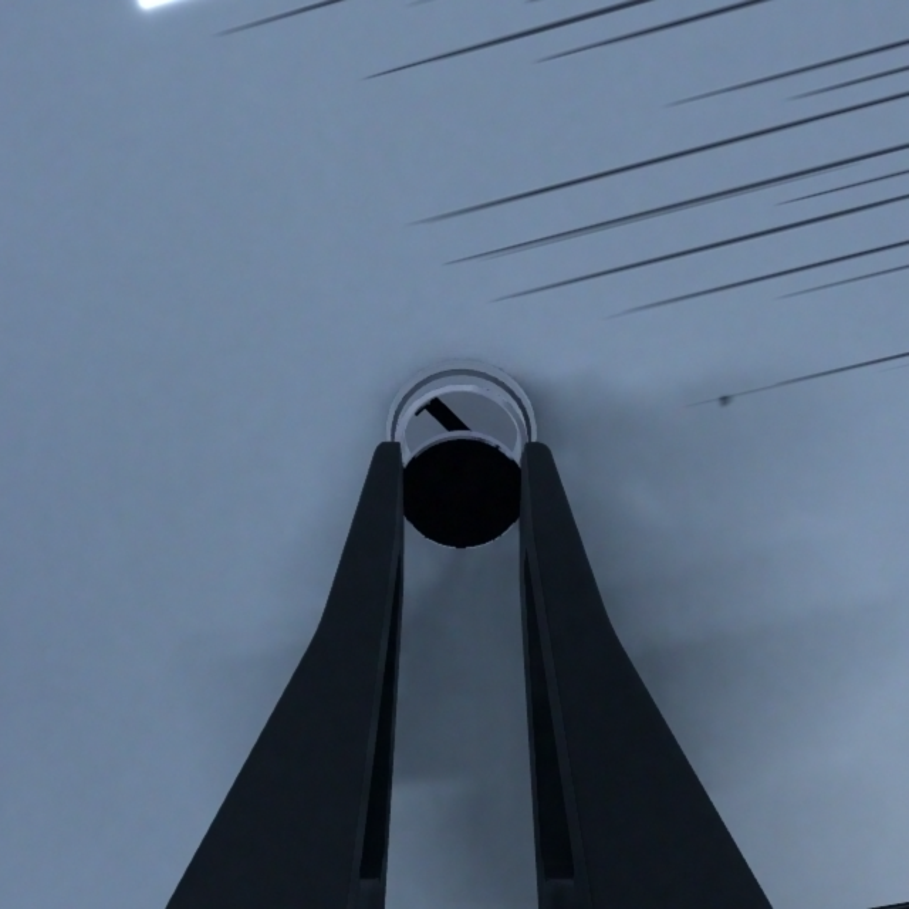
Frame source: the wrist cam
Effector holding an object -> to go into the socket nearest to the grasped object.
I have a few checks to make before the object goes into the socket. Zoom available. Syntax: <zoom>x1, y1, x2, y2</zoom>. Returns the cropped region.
<zoom>320, 300, 630, 610</zoom>
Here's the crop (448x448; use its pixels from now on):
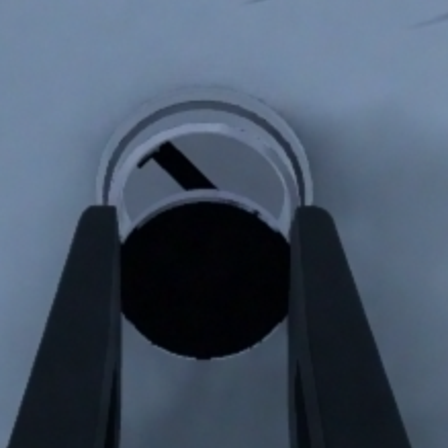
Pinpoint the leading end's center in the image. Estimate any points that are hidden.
(205, 269)
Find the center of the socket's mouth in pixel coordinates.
(203, 213)
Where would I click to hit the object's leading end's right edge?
(295, 269)
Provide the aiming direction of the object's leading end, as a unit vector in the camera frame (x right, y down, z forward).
[0.00, -0.42, 0.91]
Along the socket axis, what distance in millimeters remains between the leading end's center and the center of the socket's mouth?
28.3 mm
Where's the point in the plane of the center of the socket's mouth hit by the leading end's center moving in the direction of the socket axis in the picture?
(205, 172)
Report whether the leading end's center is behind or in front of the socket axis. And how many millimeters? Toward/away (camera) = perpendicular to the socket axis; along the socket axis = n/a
in front, 5.8 mm
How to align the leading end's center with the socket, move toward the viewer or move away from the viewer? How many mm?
away, 5.8 mm
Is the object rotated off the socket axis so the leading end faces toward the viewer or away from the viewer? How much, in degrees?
0°
